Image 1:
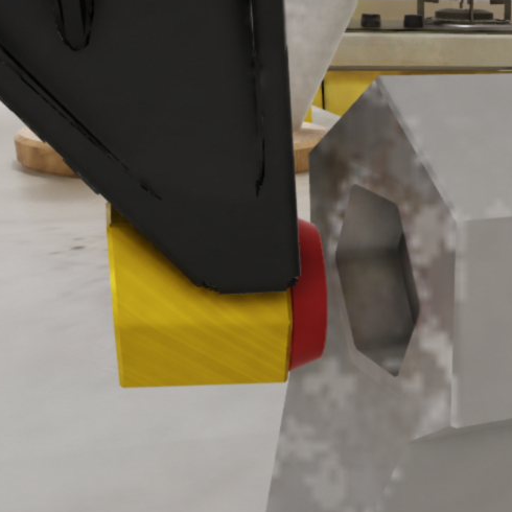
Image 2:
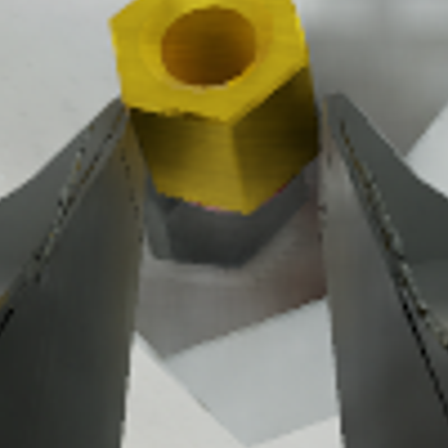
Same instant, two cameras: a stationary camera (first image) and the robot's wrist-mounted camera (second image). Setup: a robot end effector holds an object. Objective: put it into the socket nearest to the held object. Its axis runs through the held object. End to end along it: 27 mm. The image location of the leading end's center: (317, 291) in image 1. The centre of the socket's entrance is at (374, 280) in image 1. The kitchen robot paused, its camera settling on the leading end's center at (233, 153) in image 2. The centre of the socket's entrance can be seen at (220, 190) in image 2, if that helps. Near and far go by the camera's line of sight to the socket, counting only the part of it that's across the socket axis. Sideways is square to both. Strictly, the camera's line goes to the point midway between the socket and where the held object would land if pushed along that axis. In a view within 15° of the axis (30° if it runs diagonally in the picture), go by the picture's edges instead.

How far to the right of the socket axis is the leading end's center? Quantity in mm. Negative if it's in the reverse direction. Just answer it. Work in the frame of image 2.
4

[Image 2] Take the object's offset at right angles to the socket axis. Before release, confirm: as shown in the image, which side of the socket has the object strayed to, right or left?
Right

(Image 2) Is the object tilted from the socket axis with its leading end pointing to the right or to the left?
Left

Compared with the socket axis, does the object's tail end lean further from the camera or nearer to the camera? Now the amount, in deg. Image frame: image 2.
11.0° nearer

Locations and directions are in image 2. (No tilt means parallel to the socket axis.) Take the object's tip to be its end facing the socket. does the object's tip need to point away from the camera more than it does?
no
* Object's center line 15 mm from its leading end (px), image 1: (206, 293)
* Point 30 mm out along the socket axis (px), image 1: (158, 303)
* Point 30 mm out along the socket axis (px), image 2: (133, 59)
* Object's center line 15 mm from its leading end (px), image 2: (219, 92)
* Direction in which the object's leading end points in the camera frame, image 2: [0.09, 0.55, 0.83]
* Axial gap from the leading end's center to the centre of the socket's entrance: 7 mm
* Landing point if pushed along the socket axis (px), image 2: (250, 180)
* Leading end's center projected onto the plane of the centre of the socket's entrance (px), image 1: (362, 286)
